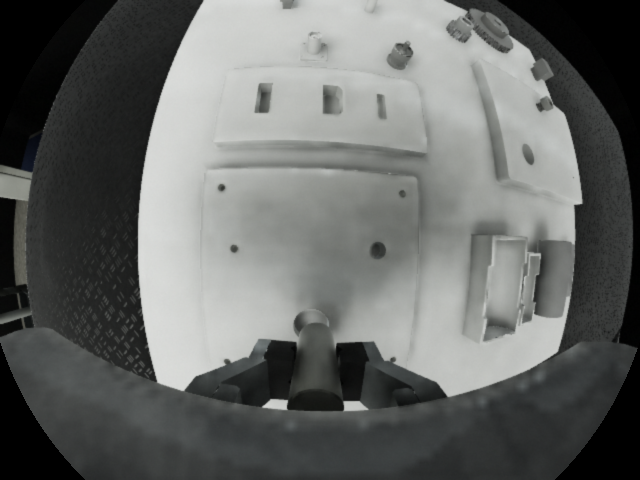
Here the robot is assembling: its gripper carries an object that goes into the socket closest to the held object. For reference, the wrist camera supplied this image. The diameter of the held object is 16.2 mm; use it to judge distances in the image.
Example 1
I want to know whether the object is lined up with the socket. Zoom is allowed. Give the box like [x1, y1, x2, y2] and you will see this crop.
[230, 270, 390, 430]
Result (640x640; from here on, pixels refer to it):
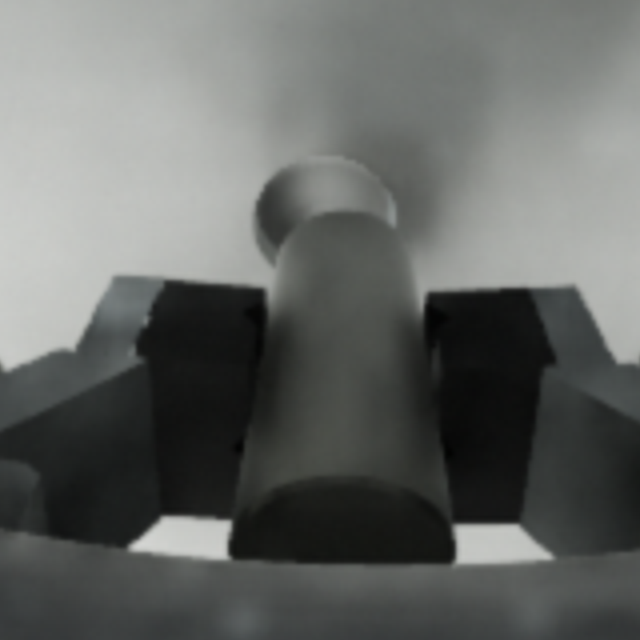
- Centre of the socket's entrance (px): [324, 223]
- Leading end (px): [345, 270]
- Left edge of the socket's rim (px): [254, 232]
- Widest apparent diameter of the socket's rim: 142 px
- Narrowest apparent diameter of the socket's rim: 128 px
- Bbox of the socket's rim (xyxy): [253, 157, 395, 285]
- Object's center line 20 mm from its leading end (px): [344, 358]
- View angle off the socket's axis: 21.9°
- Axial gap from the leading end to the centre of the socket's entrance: 6.6 mm
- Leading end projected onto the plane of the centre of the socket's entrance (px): [341, 248]
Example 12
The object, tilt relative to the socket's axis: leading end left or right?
Right
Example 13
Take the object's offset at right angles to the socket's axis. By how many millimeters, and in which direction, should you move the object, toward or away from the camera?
3.8 mm toward the camera
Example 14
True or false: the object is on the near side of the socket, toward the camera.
False
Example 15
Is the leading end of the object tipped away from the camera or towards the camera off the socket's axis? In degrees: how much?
Towards, 1.5°
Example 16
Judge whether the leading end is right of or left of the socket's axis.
Right
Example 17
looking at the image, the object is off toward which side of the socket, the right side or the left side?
the right side
